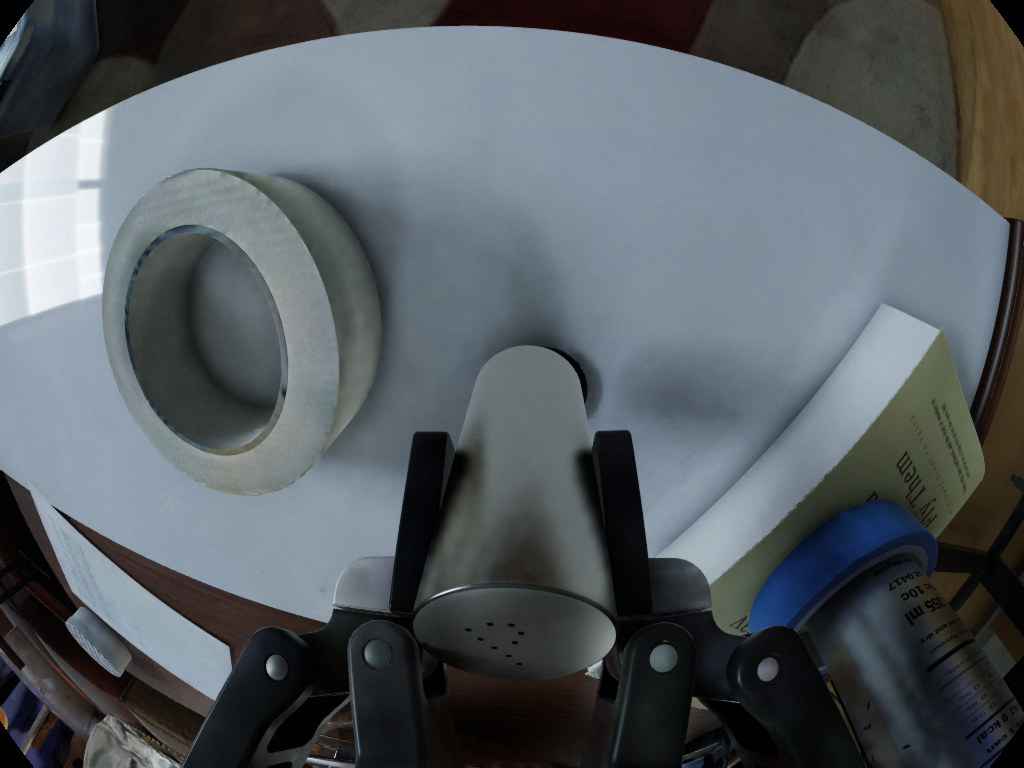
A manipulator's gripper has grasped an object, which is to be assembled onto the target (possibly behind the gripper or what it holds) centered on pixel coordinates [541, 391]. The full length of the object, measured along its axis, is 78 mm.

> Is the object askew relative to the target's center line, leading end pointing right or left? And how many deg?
Right, 1°

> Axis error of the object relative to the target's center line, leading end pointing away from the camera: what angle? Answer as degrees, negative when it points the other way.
-7

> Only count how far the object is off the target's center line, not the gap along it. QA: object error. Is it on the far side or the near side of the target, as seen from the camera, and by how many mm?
Near side, 8.0 mm

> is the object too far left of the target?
yes

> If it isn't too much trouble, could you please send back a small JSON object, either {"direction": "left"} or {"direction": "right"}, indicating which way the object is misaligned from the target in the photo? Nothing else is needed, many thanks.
{"direction": "left"}
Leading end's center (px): (528, 395)
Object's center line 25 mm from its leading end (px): (525, 444)
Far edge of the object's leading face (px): (528, 439)
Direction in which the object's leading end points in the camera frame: [0.06, -0.46, 0.89]
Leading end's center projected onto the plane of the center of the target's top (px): (528, 370)
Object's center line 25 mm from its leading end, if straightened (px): (526, 434)
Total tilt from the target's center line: 7°
